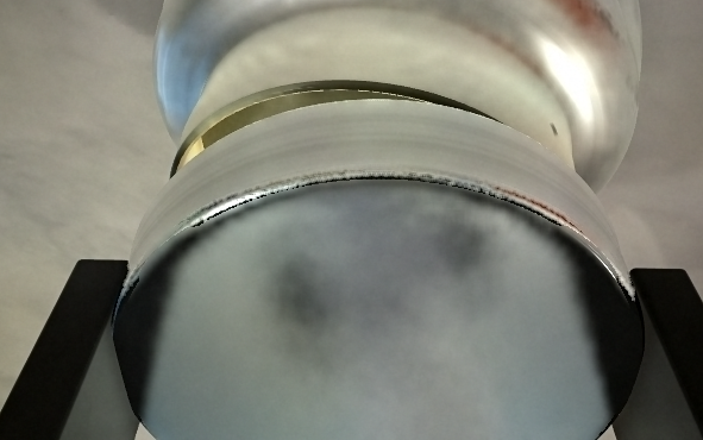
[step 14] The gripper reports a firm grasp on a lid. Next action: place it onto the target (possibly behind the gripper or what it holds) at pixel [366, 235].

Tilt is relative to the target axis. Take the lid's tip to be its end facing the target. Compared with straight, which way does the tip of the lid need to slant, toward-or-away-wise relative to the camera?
Toward the camera

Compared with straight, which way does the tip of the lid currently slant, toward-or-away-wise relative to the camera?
Away from the camera

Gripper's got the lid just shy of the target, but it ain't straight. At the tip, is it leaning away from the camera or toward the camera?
Away

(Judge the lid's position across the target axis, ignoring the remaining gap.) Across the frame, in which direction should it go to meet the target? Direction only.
left

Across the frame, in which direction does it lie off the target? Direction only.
right

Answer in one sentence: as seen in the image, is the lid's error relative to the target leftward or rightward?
Its error is rightward.

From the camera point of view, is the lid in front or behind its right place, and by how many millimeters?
In front, 2.6 mm

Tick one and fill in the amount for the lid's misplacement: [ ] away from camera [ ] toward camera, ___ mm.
Toward camera, 2.6 mm

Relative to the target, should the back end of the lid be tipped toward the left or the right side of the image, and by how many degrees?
Toward the left side, 7 degrees

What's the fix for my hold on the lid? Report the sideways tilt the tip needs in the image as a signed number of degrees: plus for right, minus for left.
7°

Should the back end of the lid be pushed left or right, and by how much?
Left, 7°
